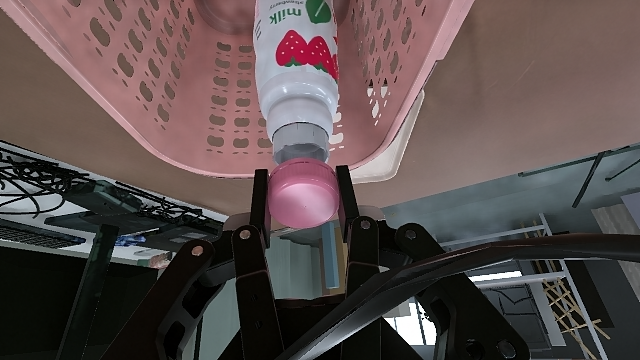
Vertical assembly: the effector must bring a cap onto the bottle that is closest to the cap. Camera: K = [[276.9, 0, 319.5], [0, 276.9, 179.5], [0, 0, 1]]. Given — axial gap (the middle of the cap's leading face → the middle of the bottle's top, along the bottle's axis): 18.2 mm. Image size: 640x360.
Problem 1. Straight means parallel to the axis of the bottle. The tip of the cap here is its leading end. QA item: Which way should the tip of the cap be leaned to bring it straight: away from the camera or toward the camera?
The tip should be leaned 23° toward the camera.
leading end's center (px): (303, 185)
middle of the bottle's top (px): (301, 158)
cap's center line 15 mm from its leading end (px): (304, 204)
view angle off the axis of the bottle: 59 degrees
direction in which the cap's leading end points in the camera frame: [-0.09, -0.65, 0.75]
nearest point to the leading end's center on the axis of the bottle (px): (302, 185)
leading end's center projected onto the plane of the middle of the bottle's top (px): (301, 158)
